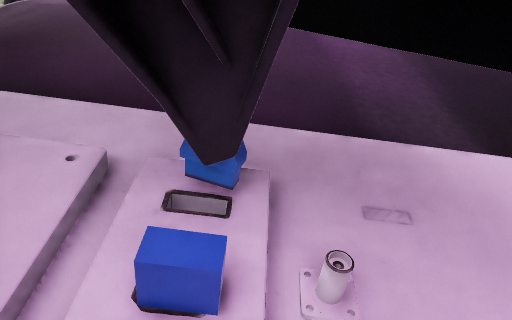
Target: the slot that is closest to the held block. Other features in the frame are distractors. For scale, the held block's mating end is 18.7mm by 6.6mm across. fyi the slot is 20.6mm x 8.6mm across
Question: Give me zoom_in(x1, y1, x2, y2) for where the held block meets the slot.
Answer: zoom_in(150, 130, 300, 280)
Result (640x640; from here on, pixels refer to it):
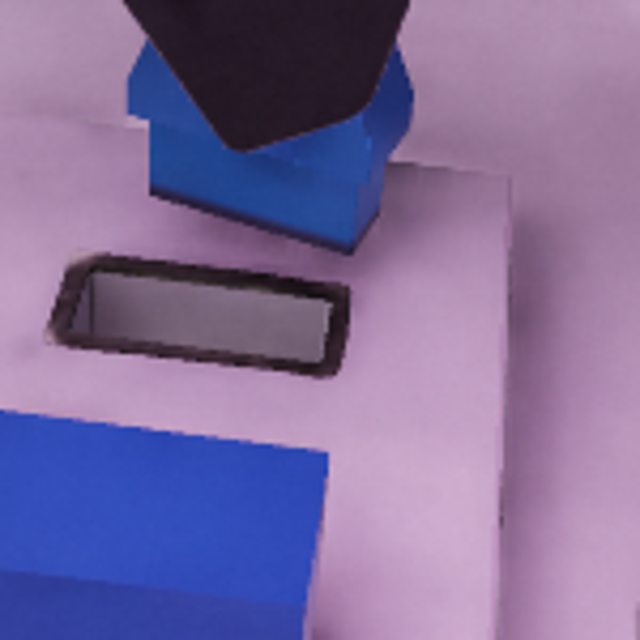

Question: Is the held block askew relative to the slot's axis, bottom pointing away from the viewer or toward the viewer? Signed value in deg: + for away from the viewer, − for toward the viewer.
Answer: -1

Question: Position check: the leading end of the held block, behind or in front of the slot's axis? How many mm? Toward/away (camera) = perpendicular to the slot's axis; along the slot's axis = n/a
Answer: Behind, 9.7 mm

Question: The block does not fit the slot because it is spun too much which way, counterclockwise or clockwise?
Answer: clockwise

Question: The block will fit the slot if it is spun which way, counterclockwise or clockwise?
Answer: counterclockwise
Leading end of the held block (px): [264, 205]
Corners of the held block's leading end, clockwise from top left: [182, 156], [379, 215], [351, 257], [148, 195]
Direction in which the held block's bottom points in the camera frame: [-0.11, 0.83, 0.55]

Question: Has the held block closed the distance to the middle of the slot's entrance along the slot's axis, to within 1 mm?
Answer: No
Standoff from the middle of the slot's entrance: 3.8 mm
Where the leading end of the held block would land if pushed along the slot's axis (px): [262, 240]
